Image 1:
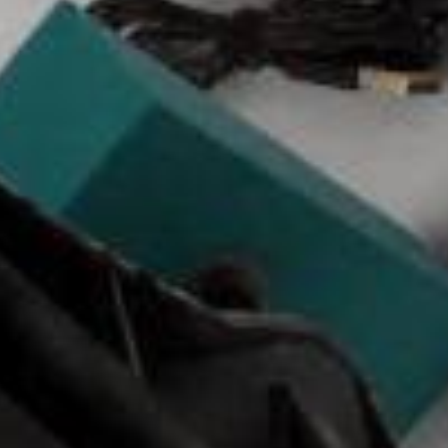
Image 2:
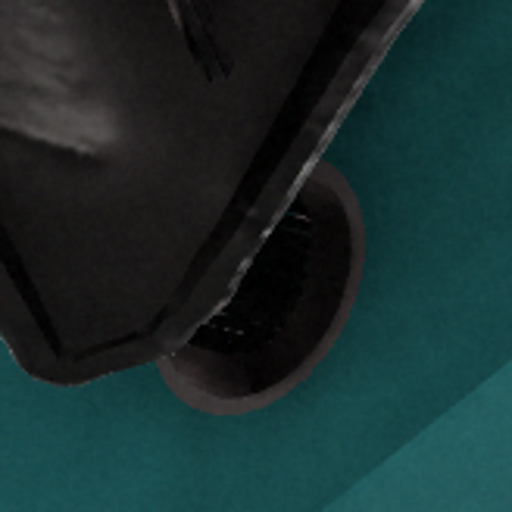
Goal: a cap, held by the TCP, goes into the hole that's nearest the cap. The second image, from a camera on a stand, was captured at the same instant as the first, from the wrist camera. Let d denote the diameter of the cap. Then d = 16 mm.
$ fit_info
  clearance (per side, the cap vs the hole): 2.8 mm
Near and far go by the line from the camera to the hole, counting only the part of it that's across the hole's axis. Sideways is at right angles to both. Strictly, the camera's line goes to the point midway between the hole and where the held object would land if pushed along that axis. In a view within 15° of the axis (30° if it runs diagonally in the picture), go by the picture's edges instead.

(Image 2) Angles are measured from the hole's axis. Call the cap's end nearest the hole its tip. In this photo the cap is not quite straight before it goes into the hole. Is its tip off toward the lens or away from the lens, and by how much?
Toward the lens, 7°
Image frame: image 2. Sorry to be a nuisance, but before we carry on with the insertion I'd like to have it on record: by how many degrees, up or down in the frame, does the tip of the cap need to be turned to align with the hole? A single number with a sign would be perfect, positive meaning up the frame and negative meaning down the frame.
-9°
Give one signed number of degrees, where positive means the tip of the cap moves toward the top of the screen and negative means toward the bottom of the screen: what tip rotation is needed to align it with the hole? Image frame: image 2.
-9
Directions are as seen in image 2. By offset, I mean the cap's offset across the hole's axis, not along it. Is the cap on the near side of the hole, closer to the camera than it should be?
Yes
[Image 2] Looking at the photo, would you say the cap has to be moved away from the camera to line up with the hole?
Yes
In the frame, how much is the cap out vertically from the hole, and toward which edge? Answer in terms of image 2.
1.1 mm, toward the top edge
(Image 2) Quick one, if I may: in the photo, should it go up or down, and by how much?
Down, 1.1 mm
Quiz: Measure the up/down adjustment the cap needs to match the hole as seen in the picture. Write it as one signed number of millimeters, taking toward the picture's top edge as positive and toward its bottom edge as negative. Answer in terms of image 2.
-1.1 mm
